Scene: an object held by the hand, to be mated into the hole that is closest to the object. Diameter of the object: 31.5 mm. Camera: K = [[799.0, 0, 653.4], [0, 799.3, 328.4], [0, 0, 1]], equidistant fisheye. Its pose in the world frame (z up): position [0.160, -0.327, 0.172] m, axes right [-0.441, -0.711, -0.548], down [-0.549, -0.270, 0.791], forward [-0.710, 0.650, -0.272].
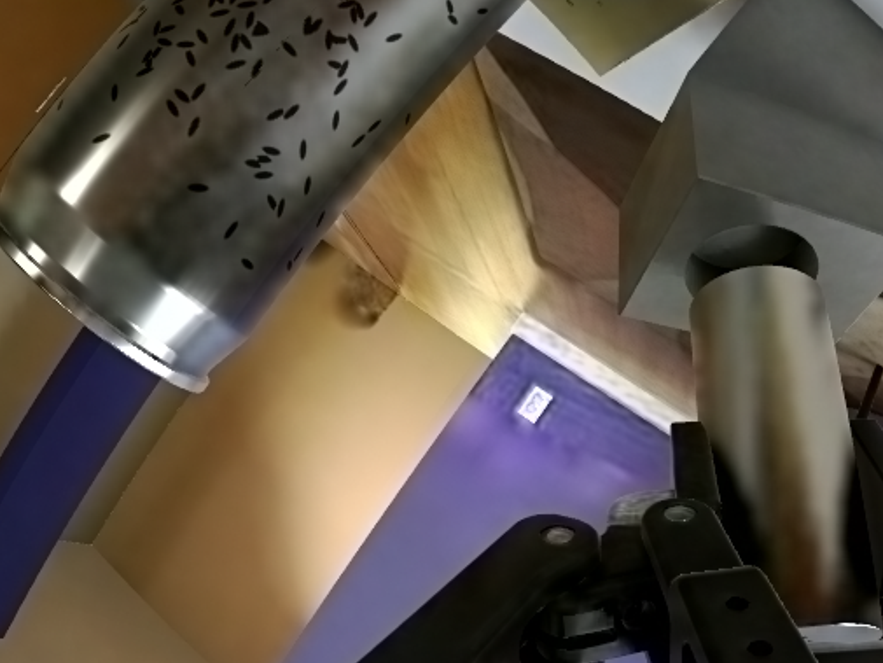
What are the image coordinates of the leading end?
(757, 309)

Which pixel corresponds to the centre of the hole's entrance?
(751, 273)

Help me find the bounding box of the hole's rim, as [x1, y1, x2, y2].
[684, 224, 818, 315]

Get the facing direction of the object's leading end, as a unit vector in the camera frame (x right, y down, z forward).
[-0.04, -0.81, 0.58]

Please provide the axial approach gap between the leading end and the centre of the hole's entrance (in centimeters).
1.8 cm

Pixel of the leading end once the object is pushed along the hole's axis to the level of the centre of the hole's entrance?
(749, 253)

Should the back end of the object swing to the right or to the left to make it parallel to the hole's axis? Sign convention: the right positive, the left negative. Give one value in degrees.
-1

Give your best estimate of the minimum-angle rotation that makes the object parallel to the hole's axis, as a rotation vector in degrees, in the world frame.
[0, 2, 2]

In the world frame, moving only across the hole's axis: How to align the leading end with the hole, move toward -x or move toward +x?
-x

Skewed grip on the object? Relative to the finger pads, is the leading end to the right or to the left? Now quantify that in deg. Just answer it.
left, 1°

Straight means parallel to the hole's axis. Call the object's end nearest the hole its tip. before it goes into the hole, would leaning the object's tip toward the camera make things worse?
yes

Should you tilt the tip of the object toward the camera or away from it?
away

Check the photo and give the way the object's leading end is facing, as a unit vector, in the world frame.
[0.05, 0.63, -0.78]

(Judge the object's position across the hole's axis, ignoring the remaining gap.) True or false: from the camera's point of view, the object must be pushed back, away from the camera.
True

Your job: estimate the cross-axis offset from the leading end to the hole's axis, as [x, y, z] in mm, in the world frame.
[-6.9, 1.6, 1.3]

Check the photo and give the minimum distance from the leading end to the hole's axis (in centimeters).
0.7 cm
